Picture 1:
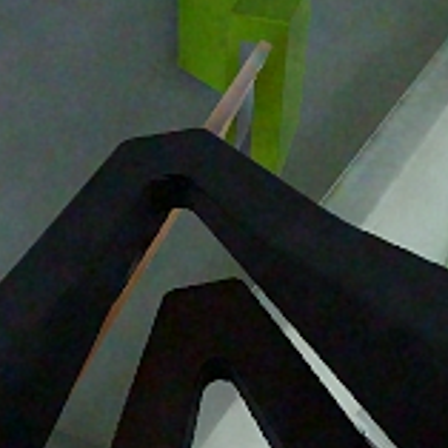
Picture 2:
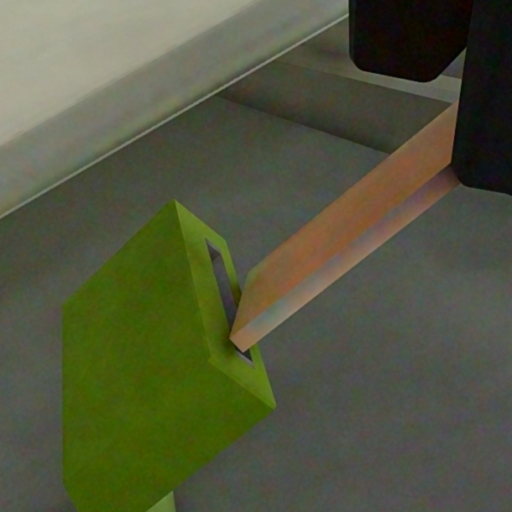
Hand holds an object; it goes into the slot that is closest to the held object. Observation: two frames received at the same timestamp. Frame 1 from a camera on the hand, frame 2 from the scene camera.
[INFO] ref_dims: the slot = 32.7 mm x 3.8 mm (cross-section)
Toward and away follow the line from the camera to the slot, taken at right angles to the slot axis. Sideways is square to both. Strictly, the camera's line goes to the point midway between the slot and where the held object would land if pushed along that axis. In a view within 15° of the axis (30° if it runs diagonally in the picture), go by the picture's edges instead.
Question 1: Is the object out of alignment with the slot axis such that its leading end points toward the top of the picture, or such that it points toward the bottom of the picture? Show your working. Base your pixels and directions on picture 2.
Leading end at [244, 309]
30 mm back along its center line: [392, 191]
If it were straight, that would be at [387, 186]
The difference has a component of 6.8 px toward the bottom of the picture
At about 6.62 px/mm, that's 6.8 / 6.62 = 1.0 mm
Its back end leans asin(1.0 / 30) = 2° that way, so its leading end points toward the top of the picture
Answer: up

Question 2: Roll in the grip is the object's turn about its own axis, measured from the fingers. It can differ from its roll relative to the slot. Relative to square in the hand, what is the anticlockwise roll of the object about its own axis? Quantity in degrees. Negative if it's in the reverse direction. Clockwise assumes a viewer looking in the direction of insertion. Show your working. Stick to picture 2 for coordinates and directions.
Across its leading end, its midline runs from [238, 302] to [251, 315]
Square in the fingers, that would run from [239, 304] to [250, 313]
So it's rolled about 28° clockwise
Answer: -28

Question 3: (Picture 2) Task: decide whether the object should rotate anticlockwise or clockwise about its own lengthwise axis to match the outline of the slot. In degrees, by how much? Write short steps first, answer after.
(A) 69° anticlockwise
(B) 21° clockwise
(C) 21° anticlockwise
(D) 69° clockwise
Across its leading end, its midline runs from [238, 302] to [251, 315]
Matched to the slot, that would run from [238, 304] to [250, 314]
So it's rolled about 21° clockwise
Answer: C

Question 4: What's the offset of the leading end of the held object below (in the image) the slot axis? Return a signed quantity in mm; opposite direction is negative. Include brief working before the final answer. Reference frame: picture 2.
Leading end at [244, 309], slot at [227, 297]
Gap along the axis ≈ 2.1 mm
Pushed straight in, it lands at [235, 317]
Its miss has a component of 20.3 px toward the bottom of the picture
Scale that way ≈ 5.99 px/mm
Offset = 20.3 / 5.99 = 3.4 mm
Answer: 3.4

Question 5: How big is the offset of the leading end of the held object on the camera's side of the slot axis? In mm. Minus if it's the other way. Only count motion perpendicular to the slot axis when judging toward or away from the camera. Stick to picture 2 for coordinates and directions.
3.9

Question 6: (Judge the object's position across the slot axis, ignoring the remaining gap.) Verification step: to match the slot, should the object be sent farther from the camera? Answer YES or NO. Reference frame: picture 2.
YES
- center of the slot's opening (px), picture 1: [244, 106]
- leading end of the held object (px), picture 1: [240, 93]
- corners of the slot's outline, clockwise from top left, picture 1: [240, 47], [255, 50], [249, 160], [235, 157]
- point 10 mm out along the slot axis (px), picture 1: [232, 130]
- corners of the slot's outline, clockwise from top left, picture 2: [206, 242], [220, 253], [252, 362], [235, 349]
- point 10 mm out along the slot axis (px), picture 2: [270, 259]
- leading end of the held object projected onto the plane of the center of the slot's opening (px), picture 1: [242, 88]
